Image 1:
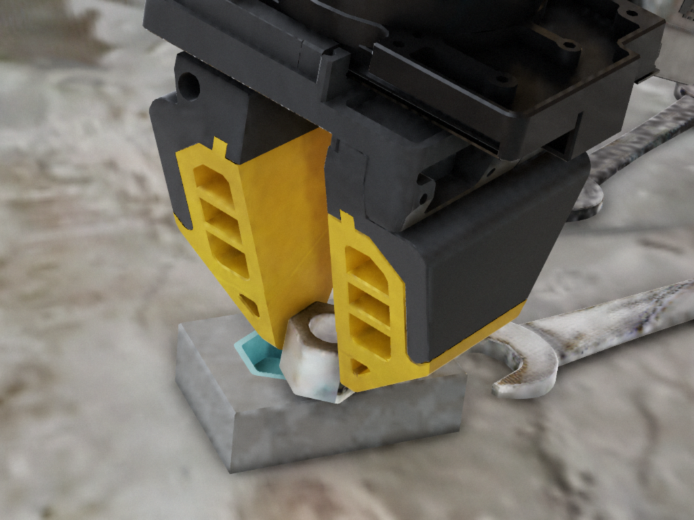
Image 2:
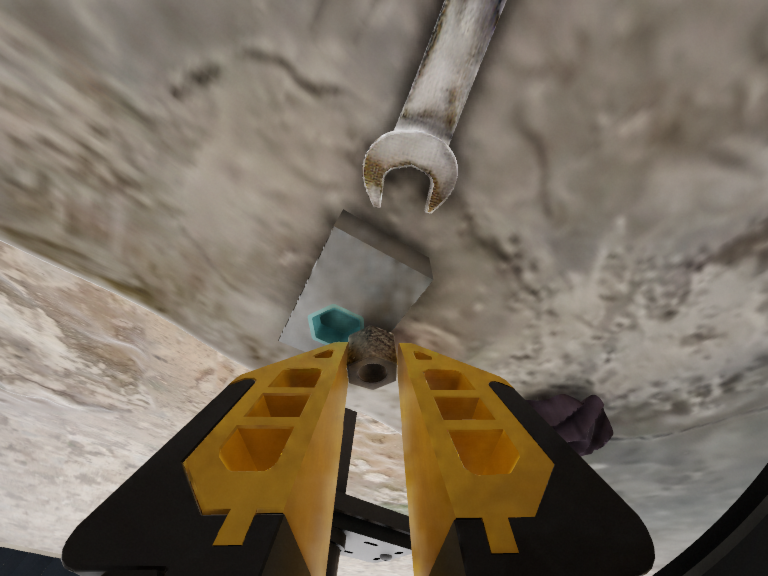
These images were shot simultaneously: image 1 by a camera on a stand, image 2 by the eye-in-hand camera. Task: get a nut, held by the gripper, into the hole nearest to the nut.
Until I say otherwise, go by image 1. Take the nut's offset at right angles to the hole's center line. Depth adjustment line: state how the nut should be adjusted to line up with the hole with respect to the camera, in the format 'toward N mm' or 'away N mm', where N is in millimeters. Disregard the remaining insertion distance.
away 11.8 mm
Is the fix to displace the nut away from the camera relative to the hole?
Yes
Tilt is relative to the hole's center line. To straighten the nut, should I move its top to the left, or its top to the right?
Top to the left
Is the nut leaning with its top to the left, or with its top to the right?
Top to the right
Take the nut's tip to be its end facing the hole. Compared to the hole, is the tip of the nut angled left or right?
Left.
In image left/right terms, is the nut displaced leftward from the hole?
No
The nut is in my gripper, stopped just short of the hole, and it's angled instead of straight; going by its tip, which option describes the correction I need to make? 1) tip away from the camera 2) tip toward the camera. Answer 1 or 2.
2
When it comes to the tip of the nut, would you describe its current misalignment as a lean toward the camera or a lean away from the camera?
Away
